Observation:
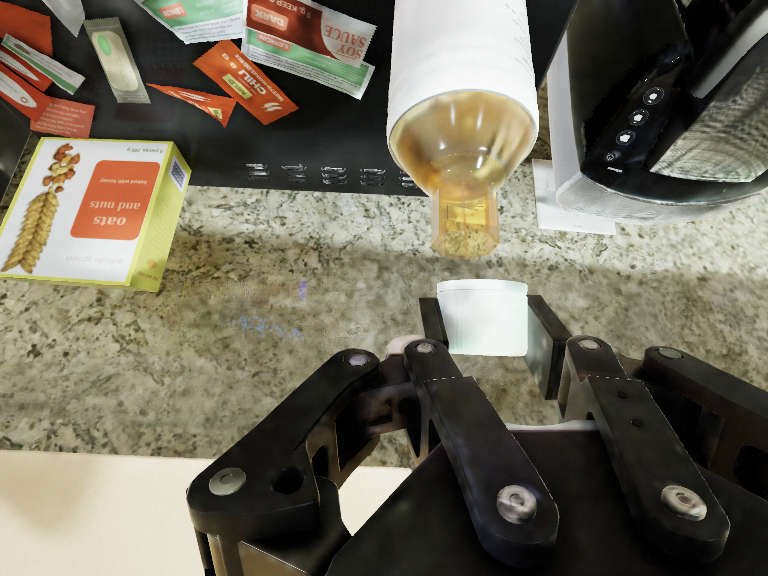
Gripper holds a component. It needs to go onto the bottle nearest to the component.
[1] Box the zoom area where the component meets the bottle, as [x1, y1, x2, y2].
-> [380, 150, 660, 430]
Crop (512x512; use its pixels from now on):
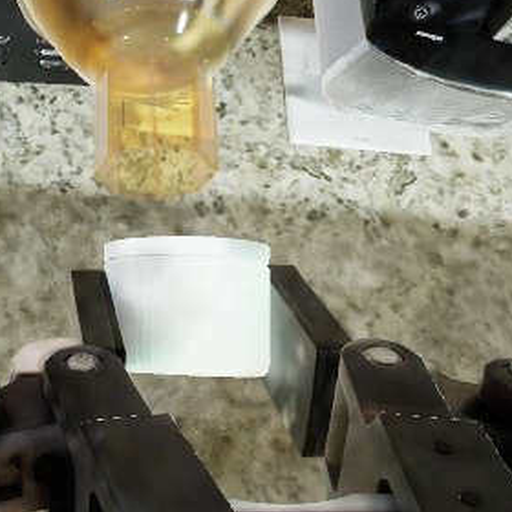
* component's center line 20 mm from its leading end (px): (183, 348)
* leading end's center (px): (184, 246)
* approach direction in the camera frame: [0.04, -0.92, 0.39]
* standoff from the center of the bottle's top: 21 mm
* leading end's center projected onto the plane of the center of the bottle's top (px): (180, 154)
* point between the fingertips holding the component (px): (174, 309)

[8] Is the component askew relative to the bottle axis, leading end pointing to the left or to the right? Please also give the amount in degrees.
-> right, 3°

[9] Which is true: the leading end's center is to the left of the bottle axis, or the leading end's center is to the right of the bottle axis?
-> right

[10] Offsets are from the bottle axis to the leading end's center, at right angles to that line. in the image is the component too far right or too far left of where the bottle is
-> too far right
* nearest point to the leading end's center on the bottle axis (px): (158, 262)

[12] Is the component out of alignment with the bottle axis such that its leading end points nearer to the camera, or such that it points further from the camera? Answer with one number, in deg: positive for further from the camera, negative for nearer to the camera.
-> -16

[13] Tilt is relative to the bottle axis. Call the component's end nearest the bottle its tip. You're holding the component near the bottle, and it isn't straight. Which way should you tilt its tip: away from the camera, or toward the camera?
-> away

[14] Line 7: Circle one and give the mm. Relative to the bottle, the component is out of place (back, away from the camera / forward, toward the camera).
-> Forward, toward the camera, 8 mm

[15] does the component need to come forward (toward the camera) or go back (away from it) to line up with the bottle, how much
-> back, 8 mm
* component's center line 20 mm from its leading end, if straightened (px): (189, 344)
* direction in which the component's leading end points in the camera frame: [0.04, -0.99, 0.12]
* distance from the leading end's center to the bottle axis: 9 mm
